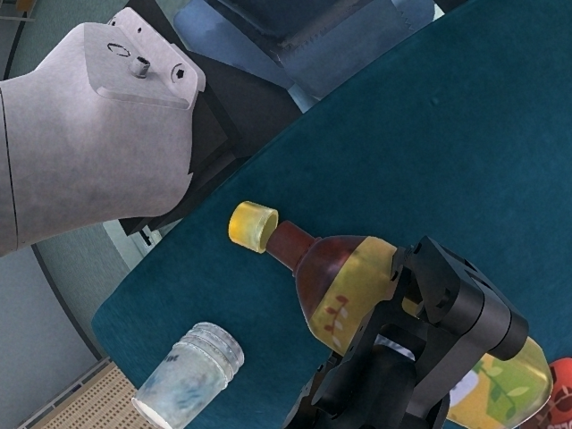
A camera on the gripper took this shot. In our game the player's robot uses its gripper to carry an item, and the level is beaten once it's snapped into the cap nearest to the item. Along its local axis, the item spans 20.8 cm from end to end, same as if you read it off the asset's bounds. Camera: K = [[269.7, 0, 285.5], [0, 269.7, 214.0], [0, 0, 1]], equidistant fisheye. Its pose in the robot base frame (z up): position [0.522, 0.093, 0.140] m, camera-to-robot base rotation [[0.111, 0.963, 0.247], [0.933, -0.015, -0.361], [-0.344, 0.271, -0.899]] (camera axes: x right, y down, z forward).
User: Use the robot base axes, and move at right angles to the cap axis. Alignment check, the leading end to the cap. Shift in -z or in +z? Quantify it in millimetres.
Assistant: -z, 3.4 mm
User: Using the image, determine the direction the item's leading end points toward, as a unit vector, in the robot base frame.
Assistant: [-0.49, -0.85, -0.19]
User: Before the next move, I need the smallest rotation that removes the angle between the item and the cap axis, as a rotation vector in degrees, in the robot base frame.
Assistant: [-10, 4, 10]
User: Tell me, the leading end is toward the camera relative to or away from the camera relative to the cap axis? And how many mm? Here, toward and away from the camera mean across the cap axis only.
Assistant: Can't tell exactly from this view: somewhere between 12.0 mm toward and 2.0 mm toward. I'd look again from closer, or from another side.
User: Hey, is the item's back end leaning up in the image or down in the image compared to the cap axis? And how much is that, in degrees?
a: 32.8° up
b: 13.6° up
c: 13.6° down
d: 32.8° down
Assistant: c
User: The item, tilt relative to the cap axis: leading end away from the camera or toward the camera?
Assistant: away
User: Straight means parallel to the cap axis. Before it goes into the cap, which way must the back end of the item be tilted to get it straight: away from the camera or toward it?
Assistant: The back end must be tilted 5.8° away from the camera.
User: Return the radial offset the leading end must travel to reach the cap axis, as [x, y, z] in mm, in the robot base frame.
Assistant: [1.0, -0.4, -3.4]
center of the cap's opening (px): (268, 231)
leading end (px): (278, 236)
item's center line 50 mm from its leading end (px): (342, 279)
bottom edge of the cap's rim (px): (261, 250)
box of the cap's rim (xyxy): [259, 213, 276, 249]
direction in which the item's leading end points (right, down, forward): [-0.78, -0.51, 0.36]
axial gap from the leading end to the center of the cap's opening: 8.1 mm
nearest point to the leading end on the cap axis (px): (279, 235)
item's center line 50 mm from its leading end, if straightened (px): (351, 262)
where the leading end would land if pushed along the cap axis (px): (266, 232)
